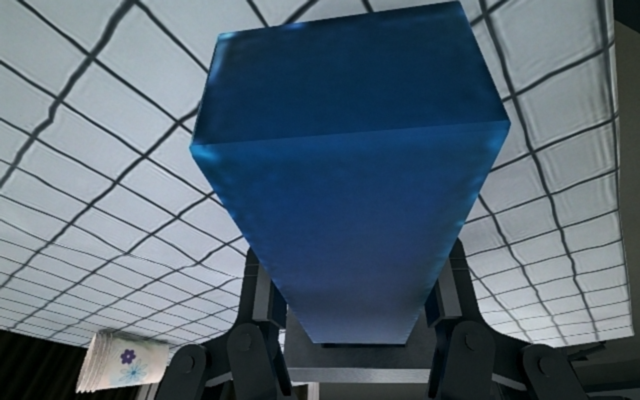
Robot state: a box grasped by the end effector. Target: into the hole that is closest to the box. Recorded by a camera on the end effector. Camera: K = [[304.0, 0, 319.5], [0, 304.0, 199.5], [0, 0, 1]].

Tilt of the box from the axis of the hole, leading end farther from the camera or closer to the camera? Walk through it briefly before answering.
If it were straight, the box would be seen about 21° from end-on
It's seen about 15° from end-on
Its tail end leans 21 - 15 = 6° closer to the camera, so its leading end points farther from the camera
Answer: farther

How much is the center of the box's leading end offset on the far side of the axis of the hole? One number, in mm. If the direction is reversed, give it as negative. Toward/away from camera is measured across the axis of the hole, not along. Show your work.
Leading end at [356, 312], hole at [361, 319]
Gap along the axis ≈ 19.0 mm
Pushed straight in, it lands at [357, 324]
Its miss has a component of 4.9 px closer to the camera
Scale that way ≈ 1.53 px/mm
Offset = 4.9 / 1.53 = 3.2 mm
Answer: -3.2

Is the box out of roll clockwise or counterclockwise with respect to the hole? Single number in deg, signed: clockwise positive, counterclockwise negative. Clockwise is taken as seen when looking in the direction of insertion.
1

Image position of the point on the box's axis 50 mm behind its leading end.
[353, 283]

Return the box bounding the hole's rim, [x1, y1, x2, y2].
[319, 292, 408, 348]

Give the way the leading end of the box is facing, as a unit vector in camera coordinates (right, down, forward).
[0.12, 0.58, 0.80]

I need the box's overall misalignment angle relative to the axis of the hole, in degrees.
6°
